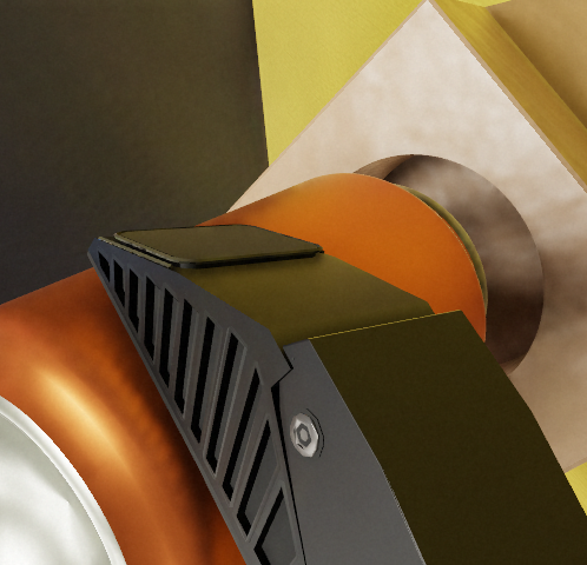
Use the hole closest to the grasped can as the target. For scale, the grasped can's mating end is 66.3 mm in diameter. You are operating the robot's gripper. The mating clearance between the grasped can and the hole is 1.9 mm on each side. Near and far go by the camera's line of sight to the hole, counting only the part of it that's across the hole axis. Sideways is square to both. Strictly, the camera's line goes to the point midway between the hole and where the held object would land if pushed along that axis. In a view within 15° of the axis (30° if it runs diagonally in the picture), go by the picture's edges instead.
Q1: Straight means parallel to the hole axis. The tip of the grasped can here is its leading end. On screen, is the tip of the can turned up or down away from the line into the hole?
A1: up
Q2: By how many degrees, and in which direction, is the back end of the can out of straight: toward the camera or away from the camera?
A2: 6.9°, away from the camera
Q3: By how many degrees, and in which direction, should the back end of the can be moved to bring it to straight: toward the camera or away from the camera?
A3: 6.9°, toward the camera
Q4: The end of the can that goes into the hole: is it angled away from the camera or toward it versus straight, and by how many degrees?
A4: Toward the camera, 6.9°
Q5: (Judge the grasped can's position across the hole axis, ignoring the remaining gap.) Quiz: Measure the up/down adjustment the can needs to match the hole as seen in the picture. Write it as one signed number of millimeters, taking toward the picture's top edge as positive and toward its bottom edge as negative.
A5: -3 mm
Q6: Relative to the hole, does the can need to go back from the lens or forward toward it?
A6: Forward toward the lens, 1 mm.
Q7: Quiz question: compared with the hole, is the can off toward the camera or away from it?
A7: Away from it
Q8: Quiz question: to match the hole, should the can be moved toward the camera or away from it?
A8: Toward it
